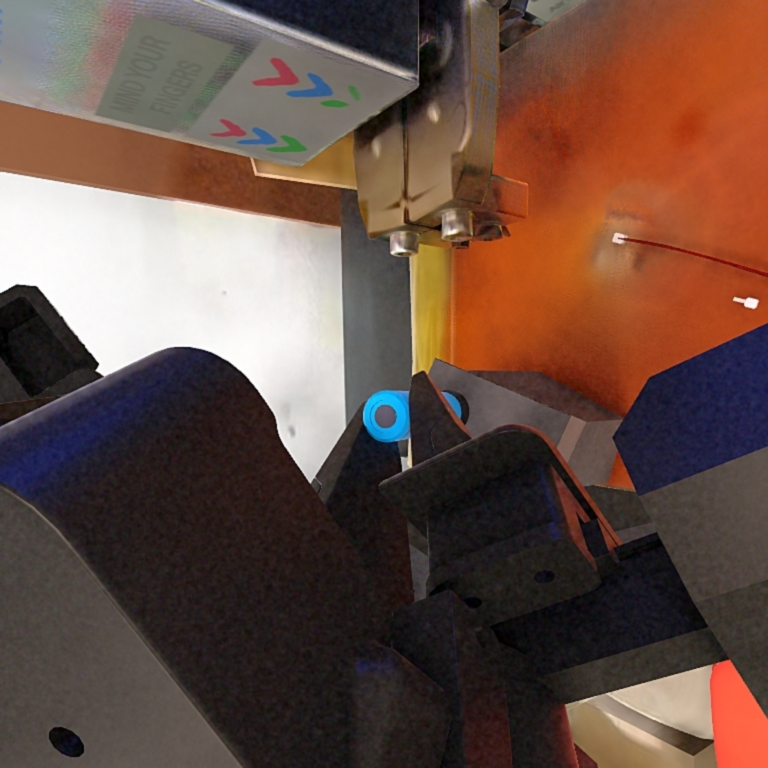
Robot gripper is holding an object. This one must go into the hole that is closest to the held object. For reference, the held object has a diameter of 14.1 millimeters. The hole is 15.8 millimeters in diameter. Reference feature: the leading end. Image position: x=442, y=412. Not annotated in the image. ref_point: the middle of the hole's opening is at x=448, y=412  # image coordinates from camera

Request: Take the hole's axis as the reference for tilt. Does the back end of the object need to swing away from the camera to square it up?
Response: Yes
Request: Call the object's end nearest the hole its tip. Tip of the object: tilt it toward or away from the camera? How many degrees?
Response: Toward, 4°
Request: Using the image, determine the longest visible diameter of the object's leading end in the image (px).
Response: 40 px
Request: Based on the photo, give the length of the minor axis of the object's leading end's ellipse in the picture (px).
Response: 38 px
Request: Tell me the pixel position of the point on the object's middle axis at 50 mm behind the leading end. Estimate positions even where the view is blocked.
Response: x=384, y=416
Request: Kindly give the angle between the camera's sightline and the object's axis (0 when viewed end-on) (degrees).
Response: 18°
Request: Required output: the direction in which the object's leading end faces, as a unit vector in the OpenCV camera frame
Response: [0.41, 0.02, 0.91]
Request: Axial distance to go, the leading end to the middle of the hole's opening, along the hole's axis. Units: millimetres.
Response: 3.6 mm
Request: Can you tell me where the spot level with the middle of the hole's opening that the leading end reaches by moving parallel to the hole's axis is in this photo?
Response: x=446, y=412
